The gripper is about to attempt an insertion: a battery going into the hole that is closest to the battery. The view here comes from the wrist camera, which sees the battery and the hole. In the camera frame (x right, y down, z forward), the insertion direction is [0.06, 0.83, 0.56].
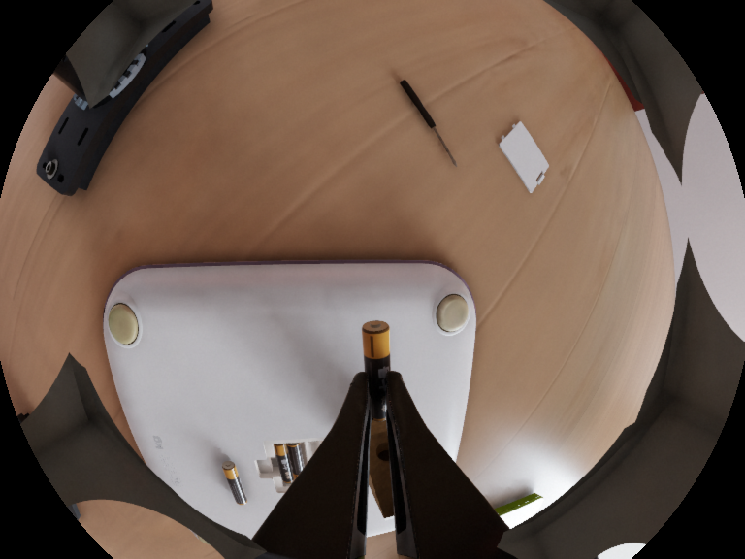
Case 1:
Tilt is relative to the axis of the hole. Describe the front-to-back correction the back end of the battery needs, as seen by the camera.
Leaning toward the camera
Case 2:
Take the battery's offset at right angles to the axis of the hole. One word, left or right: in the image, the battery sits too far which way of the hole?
left
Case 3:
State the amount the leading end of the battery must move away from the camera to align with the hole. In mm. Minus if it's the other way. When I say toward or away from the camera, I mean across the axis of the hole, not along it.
-8
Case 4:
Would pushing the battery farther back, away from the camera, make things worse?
Yes
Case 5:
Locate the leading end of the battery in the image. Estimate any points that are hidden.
[379, 414]
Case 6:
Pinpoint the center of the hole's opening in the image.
[386, 451]
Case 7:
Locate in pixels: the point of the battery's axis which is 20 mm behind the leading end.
[378, 379]
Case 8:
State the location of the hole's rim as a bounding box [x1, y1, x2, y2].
[376, 442, 397, 460]
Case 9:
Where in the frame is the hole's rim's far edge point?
[385, 442]
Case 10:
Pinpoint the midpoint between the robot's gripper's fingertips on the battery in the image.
[377, 381]
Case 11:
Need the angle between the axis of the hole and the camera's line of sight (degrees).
18
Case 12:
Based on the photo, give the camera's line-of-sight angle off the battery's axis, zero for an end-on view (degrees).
46
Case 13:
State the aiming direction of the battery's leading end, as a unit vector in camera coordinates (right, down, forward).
[0.05, 0.97, 0.24]
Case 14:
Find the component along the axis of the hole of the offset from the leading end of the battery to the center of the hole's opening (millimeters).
28
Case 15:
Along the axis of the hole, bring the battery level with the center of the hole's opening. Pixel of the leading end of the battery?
[381, 437]
